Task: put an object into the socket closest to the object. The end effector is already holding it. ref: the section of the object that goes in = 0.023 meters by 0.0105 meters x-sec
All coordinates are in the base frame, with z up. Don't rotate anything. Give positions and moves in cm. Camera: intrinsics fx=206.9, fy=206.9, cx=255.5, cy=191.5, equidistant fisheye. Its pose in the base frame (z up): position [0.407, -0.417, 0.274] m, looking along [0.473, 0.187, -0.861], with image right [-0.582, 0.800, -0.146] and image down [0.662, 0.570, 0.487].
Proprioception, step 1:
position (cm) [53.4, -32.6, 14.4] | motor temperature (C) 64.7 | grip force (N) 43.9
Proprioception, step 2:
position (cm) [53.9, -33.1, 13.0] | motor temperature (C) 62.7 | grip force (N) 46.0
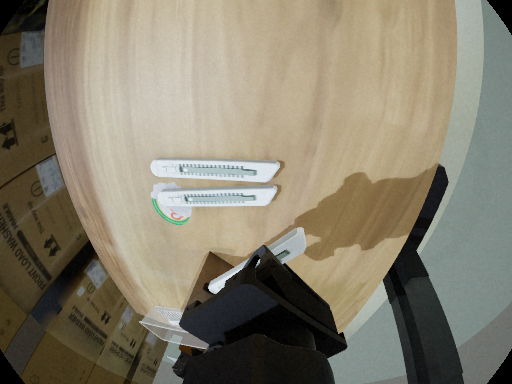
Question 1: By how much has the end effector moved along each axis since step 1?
[0.5, -0.5, -1.4]
